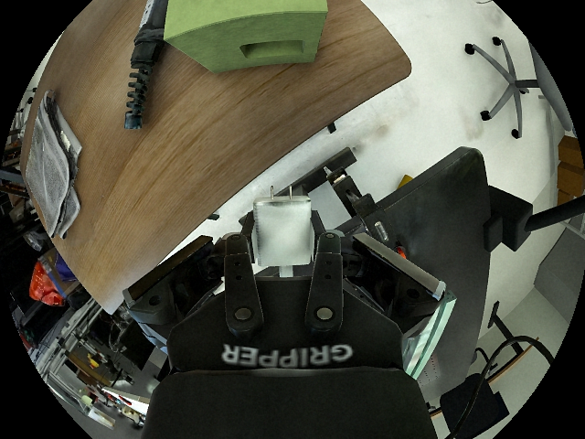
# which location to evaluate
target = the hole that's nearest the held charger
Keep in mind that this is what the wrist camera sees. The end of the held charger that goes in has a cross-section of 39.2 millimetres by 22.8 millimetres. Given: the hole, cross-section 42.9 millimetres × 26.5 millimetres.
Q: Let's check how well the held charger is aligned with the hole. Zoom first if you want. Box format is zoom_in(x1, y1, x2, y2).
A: zoom_in(90, 0, 430, 340)
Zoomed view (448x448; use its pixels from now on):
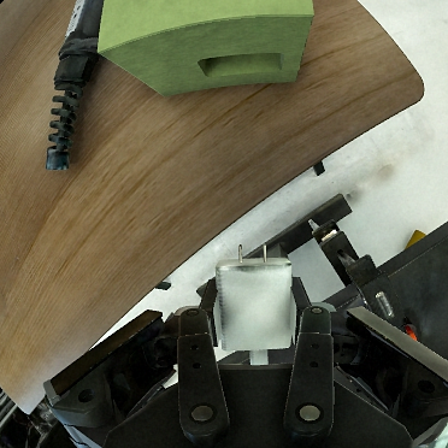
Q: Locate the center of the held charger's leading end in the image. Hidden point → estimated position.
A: (252, 244)
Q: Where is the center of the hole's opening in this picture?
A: (242, 64)
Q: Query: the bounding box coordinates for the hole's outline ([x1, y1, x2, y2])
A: [195, 51, 284, 78]
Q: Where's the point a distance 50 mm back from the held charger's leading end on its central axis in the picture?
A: (256, 331)
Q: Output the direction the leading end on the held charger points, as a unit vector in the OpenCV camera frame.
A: [-0.03, -0.96, -0.28]
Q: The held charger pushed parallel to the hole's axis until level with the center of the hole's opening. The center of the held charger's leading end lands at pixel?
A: (241, 62)
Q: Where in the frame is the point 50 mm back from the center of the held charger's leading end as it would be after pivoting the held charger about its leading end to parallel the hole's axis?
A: (258, 327)
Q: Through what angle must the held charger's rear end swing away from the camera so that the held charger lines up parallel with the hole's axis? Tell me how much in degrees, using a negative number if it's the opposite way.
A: 6
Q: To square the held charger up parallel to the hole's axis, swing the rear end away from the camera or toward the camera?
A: Away
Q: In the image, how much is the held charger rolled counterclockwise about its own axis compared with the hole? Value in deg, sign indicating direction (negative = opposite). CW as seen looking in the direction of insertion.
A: -4
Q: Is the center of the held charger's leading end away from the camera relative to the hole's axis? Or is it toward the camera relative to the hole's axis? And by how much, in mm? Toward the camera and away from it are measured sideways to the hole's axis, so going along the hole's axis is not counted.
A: Toward, 3.4 mm
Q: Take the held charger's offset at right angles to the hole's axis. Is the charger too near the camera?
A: Yes
